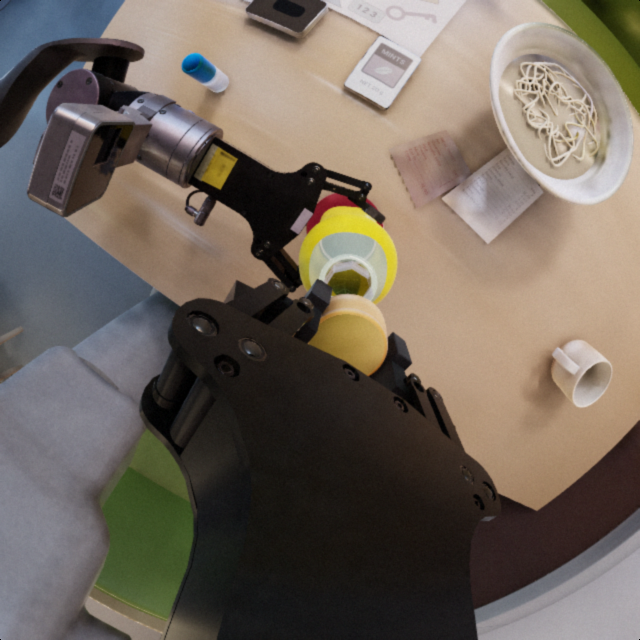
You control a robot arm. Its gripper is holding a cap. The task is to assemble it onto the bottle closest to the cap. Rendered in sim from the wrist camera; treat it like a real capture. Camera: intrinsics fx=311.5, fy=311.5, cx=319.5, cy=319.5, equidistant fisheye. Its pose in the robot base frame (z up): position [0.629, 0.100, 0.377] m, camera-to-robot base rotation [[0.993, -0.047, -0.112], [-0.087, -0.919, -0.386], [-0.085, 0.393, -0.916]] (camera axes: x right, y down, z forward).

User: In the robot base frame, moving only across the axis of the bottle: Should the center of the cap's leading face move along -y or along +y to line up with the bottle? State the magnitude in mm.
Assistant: +y, 6.0 mm
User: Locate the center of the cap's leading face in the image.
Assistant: (347, 329)
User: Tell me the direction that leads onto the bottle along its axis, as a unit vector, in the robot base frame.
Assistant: [0.00, 0.00, -1.00]
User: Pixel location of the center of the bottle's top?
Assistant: (347, 291)
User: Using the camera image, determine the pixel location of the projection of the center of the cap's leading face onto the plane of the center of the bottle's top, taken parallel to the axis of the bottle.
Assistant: (347, 302)
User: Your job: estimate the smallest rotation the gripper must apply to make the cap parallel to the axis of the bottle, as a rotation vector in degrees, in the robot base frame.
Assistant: [-1, 1, 0]
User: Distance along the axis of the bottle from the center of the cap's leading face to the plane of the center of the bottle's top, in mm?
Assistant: 32.6 mm
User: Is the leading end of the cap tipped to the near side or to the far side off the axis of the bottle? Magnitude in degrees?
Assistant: near side, 1°
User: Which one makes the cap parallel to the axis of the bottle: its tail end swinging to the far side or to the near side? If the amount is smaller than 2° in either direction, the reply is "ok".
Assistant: ok
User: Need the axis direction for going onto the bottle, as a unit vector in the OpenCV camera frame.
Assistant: [0.09, -0.39, 0.92]
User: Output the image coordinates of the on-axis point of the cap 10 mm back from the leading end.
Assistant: (346, 341)
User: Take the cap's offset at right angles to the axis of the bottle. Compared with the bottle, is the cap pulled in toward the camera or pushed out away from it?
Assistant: Pushed out
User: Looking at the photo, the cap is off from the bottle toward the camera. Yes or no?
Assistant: No
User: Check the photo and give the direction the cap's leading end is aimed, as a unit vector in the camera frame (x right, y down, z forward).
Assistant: [0.09, -0.40, 0.91]
